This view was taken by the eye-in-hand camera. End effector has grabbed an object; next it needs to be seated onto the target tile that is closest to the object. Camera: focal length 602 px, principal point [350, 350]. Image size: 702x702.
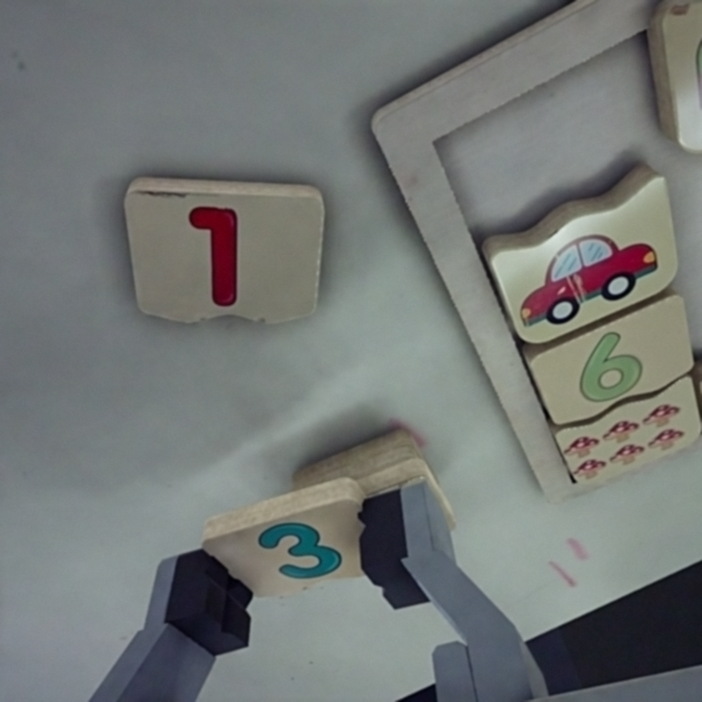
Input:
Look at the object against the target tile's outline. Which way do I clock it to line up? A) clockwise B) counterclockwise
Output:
B

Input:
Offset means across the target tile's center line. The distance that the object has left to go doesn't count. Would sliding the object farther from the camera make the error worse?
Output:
No

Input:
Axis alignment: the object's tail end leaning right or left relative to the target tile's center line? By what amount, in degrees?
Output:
Left, 5°

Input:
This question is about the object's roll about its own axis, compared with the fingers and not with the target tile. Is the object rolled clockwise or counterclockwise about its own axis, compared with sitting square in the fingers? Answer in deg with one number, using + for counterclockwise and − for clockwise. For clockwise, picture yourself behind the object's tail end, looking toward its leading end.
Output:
-1

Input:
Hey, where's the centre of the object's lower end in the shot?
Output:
[302, 532]

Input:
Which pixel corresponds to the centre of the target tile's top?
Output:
[380, 529]

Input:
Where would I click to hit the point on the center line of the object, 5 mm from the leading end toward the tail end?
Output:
[302, 551]

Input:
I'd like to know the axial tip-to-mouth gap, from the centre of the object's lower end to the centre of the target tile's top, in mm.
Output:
10 mm

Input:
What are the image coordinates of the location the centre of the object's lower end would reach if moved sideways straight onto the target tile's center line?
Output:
[386, 562]

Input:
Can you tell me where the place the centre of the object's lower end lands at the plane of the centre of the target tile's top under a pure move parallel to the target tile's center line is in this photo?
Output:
[300, 497]
